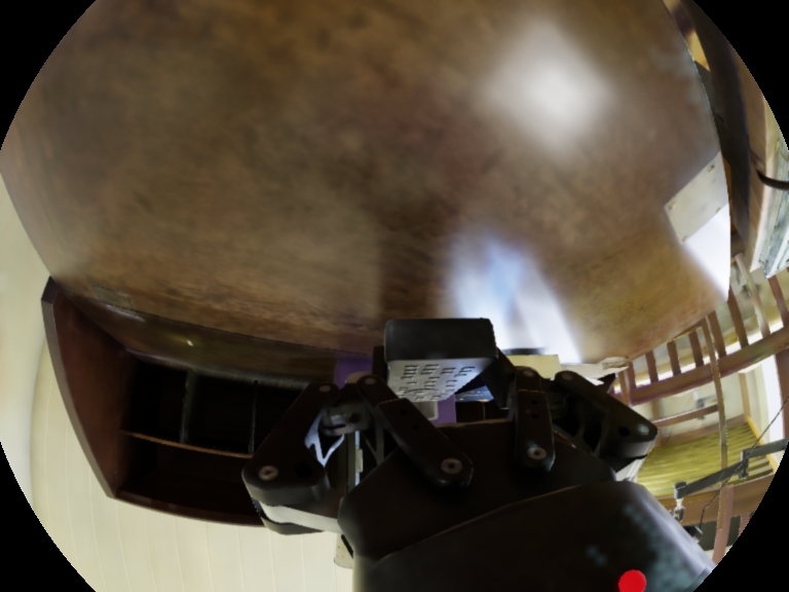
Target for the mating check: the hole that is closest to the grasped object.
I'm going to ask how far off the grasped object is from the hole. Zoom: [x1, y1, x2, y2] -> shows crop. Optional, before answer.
[280, 250, 560, 530]
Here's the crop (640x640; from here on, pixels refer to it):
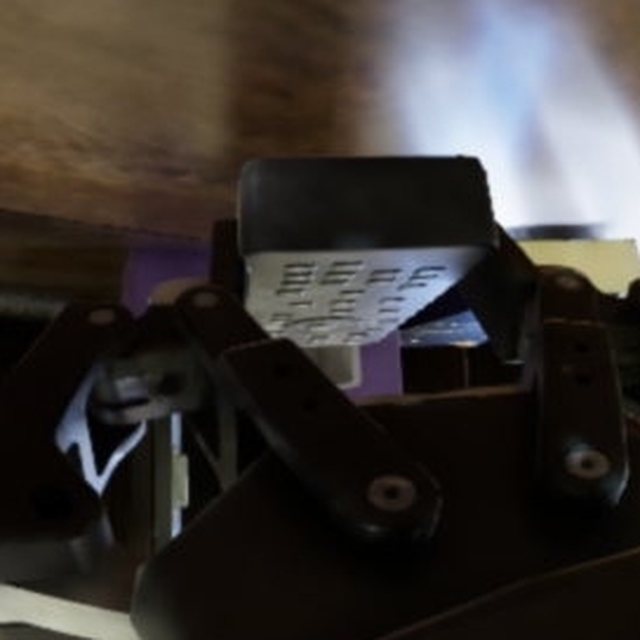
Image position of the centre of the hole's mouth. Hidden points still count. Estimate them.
x=288, y=354
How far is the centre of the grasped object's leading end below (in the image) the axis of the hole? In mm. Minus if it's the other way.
-12.4
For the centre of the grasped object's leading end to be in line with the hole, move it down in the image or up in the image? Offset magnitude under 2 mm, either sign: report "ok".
Down
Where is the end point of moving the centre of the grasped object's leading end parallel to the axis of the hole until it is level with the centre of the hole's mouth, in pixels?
x=274, y=331
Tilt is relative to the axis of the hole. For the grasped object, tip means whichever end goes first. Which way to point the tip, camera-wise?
Toward the camera.
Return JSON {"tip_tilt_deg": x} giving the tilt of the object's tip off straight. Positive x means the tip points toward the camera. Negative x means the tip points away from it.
{"tip_tilt_deg": -11.7}
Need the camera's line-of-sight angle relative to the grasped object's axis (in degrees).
12.7°
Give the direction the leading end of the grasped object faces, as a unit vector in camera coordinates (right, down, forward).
[-0.06, 0.49, 0.87]
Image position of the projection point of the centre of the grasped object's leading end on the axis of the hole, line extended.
x=319, y=346
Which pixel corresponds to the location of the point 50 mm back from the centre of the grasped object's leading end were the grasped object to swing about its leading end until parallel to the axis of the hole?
x=354, y=299
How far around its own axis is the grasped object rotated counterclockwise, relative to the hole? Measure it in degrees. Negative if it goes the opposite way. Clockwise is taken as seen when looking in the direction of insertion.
+0.1
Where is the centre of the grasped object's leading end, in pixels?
x=303, y=320
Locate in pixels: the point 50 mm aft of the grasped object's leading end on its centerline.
x=320, y=292
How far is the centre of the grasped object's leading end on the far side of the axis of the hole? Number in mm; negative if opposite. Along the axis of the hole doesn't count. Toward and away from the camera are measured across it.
-2.7
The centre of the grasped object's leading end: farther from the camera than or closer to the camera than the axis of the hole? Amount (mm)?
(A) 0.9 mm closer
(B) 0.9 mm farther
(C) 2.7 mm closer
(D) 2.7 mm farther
C
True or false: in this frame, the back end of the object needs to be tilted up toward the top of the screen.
False
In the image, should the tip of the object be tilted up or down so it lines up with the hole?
up
